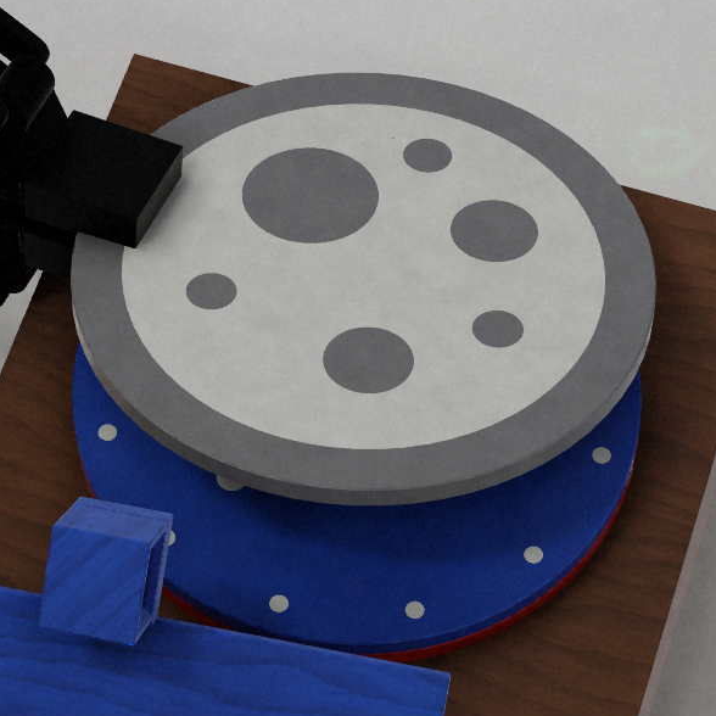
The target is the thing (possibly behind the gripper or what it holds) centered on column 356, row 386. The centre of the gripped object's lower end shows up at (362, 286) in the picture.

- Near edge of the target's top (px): (344, 645)
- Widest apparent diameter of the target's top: 571 px
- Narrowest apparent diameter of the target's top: 494 px
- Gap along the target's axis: 18.0 mm
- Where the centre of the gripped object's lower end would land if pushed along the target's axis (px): (360, 343)
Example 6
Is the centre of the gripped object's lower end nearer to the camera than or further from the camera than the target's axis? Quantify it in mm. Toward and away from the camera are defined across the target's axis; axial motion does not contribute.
Further, 8.0 mm
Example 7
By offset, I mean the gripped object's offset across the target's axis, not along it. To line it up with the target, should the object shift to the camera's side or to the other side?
the camera's side
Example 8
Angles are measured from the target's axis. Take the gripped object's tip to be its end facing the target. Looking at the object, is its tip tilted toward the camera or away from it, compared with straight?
toward
